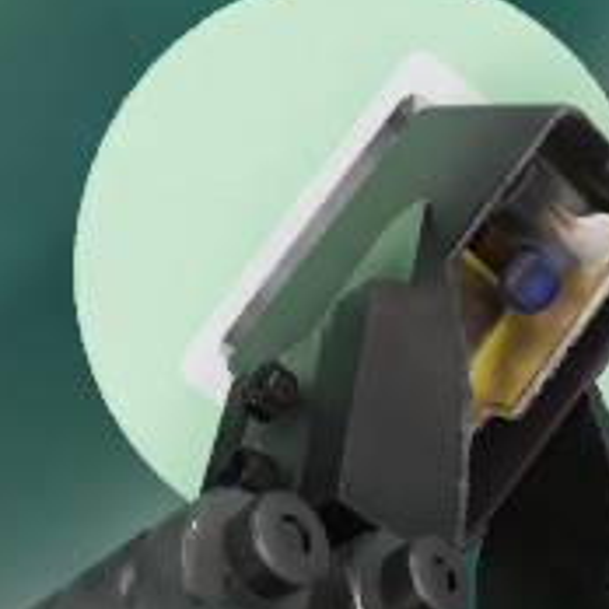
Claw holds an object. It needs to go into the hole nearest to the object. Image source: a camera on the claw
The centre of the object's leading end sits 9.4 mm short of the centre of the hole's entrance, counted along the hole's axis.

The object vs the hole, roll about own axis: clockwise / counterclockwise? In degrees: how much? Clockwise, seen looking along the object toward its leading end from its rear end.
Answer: 1.8 deg clockwise
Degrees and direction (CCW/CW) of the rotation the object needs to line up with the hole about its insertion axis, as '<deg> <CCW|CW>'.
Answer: 1.8 CCW
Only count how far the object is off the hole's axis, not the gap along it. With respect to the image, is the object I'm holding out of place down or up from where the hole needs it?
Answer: down
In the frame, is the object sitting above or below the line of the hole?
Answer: Below
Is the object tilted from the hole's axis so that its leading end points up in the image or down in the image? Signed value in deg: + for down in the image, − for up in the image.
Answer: -2.2
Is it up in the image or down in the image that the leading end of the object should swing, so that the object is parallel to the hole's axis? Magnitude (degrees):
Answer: 2.2 deg down
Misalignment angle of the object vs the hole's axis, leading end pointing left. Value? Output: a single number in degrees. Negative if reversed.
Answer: 9.2
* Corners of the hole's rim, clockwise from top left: [411, 86], [543, 195], [354, 451], [211, 351]
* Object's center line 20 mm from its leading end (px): [444, 305]
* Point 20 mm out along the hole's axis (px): [413, 285]
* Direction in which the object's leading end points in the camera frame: [-0.40, -0.17, 0.90]
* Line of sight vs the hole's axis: 13.9 deg
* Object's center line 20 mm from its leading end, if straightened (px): [421, 300]
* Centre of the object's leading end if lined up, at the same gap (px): [395, 277]
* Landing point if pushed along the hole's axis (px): [373, 276]
